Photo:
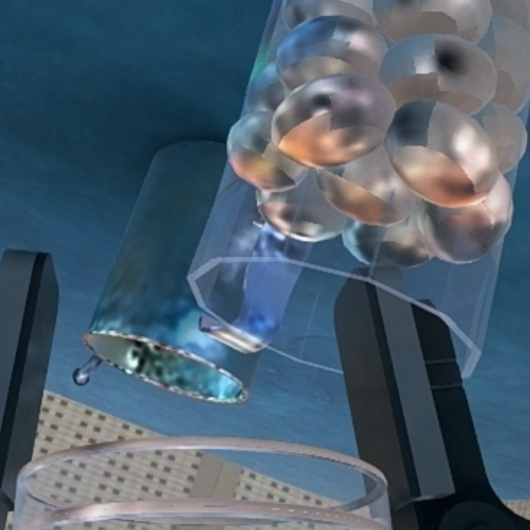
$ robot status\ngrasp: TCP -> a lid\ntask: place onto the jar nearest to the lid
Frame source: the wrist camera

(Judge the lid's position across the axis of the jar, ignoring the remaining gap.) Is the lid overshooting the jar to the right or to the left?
left

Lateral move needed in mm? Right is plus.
12 mm

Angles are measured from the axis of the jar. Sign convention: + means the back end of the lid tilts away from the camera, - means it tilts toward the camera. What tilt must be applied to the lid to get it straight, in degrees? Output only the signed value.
+6

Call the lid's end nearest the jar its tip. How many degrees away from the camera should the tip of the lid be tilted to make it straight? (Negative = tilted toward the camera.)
-6°

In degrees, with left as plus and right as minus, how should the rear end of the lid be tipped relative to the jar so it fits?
+17°

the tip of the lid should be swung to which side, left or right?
right

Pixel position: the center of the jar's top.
(328, 327)

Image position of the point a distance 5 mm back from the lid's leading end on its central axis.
(202, 519)

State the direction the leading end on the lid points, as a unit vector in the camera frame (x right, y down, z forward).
[0.01, -0.87, 0.49]

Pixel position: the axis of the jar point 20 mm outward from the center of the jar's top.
(294, 444)

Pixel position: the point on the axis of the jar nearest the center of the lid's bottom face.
(275, 509)

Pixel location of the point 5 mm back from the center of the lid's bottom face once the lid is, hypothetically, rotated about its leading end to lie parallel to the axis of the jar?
(191, 518)

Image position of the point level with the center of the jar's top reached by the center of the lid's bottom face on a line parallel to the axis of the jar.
(260, 306)
